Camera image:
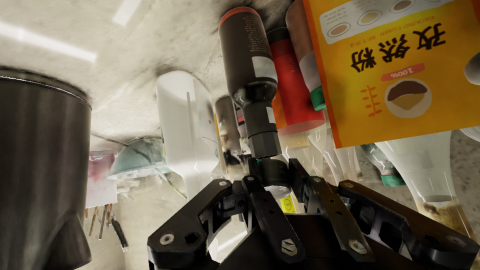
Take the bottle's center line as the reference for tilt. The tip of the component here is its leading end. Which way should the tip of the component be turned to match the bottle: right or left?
Left
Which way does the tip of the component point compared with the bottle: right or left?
Right
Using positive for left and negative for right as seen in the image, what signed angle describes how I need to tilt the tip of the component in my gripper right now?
5°
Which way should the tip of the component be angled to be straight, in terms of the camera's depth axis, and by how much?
Toward the camera, 28°
